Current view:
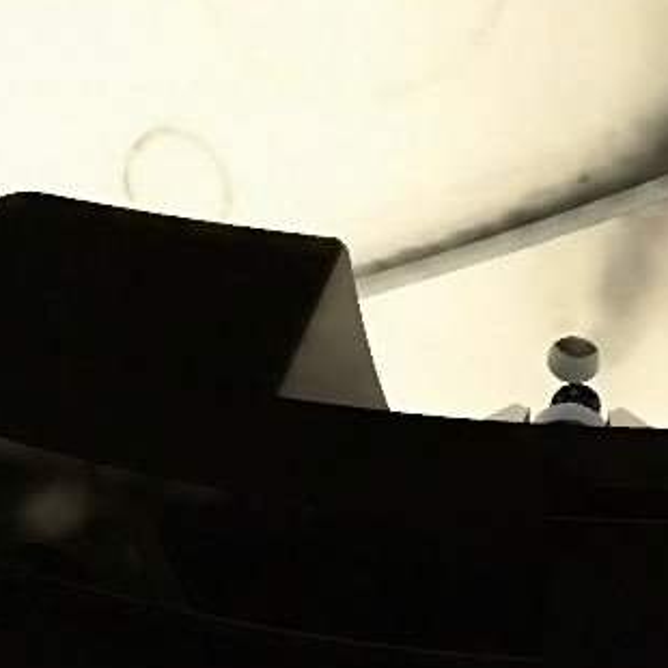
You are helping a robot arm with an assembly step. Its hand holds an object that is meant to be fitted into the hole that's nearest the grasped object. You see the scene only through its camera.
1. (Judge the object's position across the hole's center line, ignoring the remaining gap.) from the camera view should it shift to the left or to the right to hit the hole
to the left

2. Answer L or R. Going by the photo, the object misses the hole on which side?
R

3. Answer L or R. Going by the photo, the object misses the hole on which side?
R

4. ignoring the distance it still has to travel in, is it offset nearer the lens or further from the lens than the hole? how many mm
further from the lens, 2.2 mm

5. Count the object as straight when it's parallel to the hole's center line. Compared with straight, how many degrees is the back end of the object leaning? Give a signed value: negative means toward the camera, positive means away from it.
-8.6°
